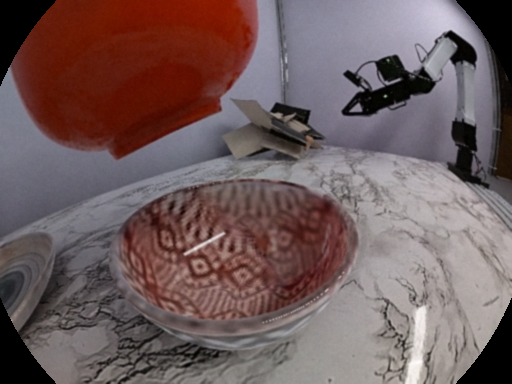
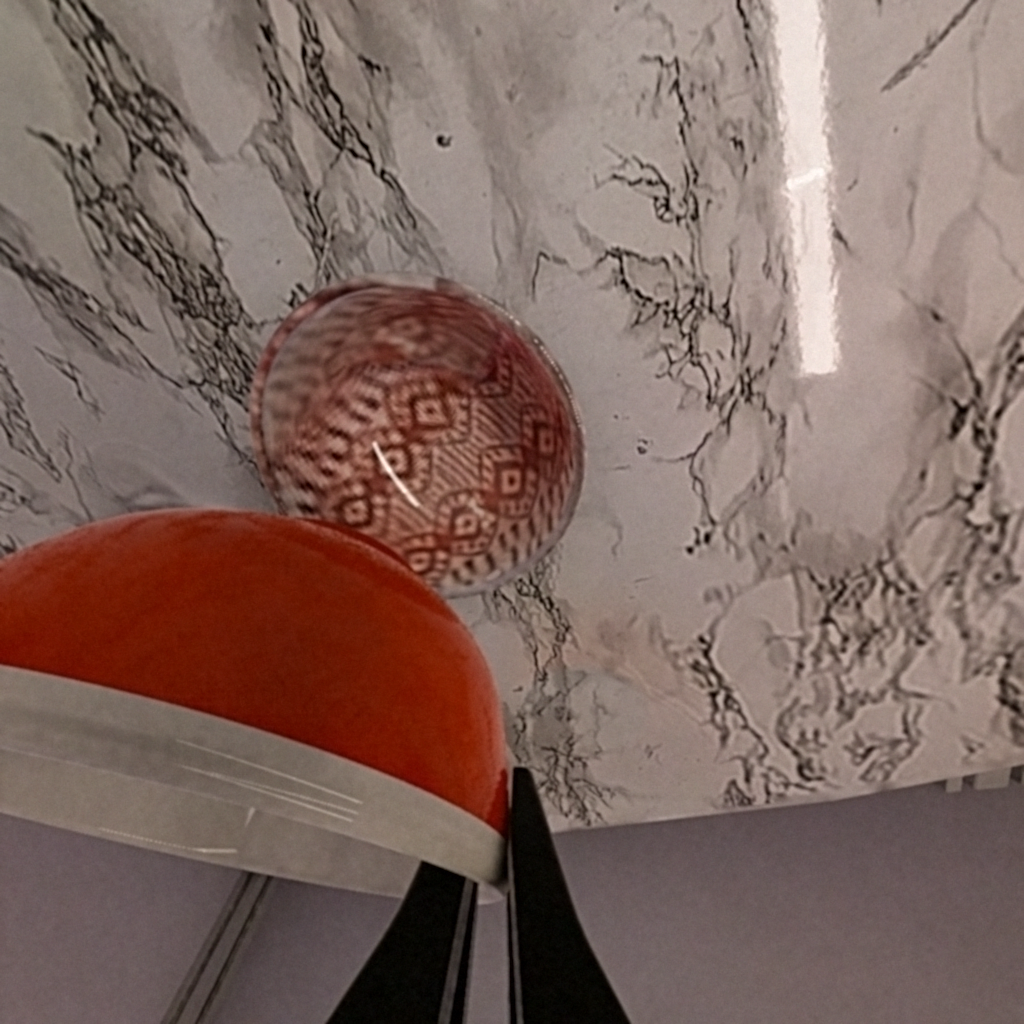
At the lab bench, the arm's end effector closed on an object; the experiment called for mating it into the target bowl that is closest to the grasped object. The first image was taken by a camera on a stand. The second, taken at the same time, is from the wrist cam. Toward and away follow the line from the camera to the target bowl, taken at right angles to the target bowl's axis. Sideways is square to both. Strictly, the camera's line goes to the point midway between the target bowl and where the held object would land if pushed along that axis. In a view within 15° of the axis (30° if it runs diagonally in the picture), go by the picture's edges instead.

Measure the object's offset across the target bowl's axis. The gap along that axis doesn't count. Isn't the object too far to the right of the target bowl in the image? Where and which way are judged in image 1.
No
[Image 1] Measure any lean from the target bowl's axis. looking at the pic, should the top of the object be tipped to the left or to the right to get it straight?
right
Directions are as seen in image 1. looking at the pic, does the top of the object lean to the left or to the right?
left
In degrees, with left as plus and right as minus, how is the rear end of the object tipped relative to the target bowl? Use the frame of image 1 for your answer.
+16°
